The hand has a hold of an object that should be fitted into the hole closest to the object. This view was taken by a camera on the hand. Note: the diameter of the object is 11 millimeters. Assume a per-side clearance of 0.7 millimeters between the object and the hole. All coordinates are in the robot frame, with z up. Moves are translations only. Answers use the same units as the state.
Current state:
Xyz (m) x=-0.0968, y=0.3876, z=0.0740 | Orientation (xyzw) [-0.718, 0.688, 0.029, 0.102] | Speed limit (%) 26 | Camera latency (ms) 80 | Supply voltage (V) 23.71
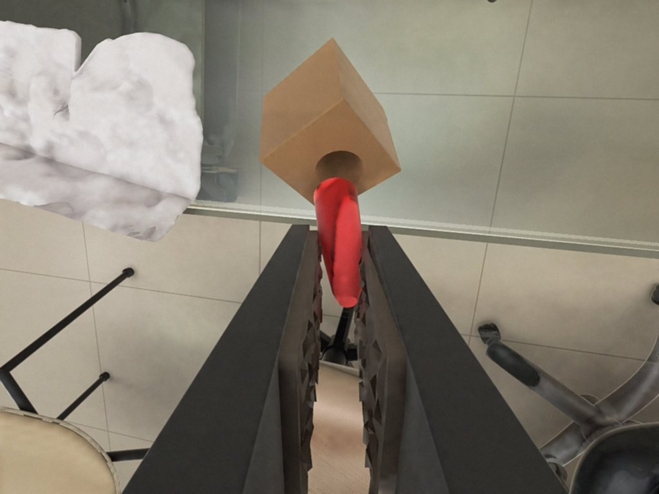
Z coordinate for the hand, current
0.0740 m
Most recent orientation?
[-0.718, 0.688, 0.029, 0.102]
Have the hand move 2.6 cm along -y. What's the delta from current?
x=0.0000, y=-0.0260, z=0.0000
